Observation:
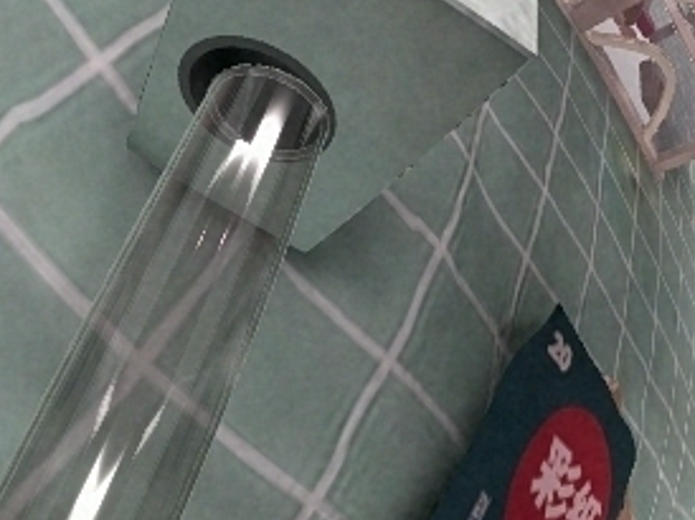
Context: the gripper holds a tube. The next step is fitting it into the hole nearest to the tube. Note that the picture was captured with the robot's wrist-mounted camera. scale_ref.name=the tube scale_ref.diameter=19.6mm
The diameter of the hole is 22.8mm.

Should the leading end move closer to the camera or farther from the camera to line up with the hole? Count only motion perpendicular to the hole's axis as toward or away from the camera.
farther
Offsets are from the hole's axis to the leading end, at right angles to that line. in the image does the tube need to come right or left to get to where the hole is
left
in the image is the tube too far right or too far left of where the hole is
too far right
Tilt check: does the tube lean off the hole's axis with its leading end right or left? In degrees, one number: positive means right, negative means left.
-4
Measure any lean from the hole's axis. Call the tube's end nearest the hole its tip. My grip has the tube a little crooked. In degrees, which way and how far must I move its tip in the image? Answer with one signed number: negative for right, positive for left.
-4°
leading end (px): (268, 112)
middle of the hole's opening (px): (253, 104)
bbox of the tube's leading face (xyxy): [208, 63, 330, 154]
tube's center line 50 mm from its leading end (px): (123, 431)
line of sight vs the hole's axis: 51°
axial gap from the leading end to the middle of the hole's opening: 0.14 cm
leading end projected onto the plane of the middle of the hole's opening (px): (271, 105)
